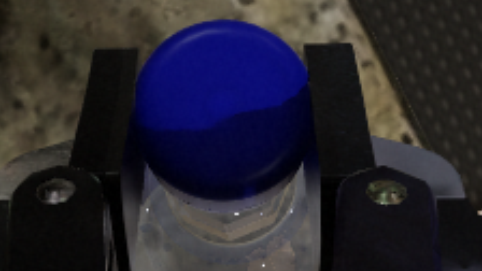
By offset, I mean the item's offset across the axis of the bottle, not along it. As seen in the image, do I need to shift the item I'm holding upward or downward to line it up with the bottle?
downward

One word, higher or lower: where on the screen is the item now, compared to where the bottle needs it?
higher
